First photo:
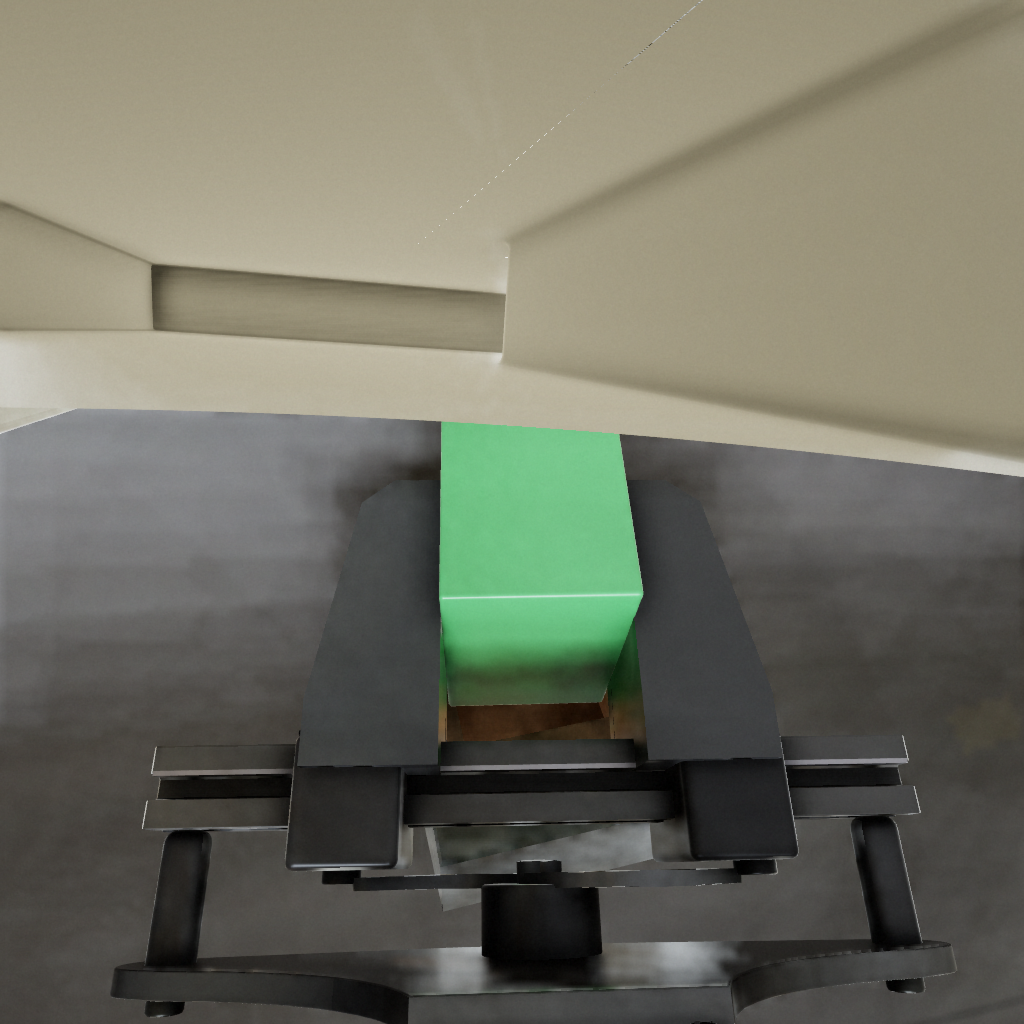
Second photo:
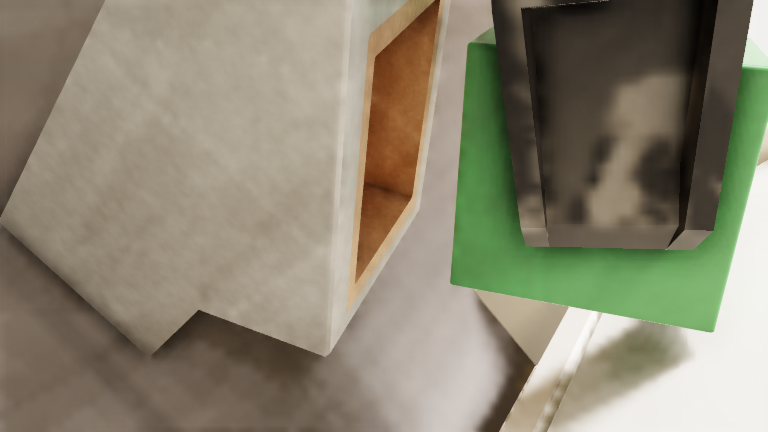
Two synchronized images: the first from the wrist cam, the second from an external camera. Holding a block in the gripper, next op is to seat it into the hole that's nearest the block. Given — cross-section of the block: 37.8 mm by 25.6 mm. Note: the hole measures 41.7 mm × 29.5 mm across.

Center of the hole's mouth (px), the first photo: x=518, y=631
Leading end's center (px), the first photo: x=520, y=602
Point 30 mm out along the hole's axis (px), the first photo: x=528, y=531
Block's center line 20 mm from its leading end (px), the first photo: x=526, y=544
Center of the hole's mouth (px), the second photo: x=397, y=141
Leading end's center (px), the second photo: x=475, y=148
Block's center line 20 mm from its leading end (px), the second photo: x=602, y=164
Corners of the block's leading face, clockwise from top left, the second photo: x=466, y=42, x=500, y=19, x=481, y=224, x=449, y=285
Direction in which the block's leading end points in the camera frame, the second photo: [-0.95, -0.15, 0.29]
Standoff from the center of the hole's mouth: 13 mm
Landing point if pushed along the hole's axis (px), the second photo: x=400, y=127
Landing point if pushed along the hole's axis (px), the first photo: x=516, y=642
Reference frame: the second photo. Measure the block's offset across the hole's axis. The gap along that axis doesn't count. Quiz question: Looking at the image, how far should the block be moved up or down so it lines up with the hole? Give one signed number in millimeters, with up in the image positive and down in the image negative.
-2 mm
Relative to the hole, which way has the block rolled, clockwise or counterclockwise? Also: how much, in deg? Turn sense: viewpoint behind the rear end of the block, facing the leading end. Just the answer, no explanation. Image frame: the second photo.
11 degrees clockwise
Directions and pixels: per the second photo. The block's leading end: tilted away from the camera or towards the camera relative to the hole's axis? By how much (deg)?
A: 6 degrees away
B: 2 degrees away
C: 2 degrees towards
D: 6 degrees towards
B
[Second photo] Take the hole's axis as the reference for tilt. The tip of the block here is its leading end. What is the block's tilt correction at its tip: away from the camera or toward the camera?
The tip needs 2° toward the camera.
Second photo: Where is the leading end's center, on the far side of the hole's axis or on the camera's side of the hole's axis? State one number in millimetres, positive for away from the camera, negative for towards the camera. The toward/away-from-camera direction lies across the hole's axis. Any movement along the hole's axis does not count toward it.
0
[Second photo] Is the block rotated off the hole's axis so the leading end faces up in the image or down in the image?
Down
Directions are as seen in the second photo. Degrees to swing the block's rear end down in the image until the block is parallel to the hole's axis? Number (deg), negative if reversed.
+8
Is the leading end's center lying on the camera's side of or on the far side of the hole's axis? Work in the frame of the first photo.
Camera's side
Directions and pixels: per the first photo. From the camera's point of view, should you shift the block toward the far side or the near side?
The far side
